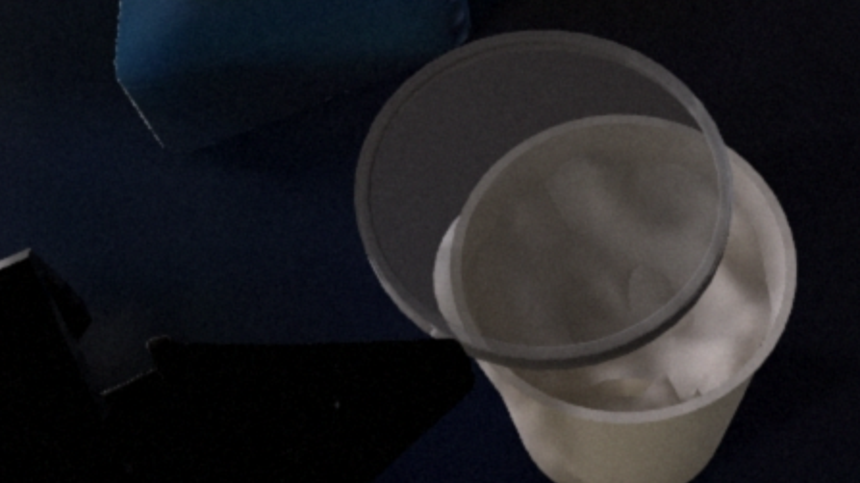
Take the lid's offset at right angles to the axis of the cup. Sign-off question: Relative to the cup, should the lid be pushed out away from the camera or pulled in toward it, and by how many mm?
In toward the camera, 14 mm
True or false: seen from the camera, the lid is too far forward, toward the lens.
False
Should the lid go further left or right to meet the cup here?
right
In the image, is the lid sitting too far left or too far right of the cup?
Left
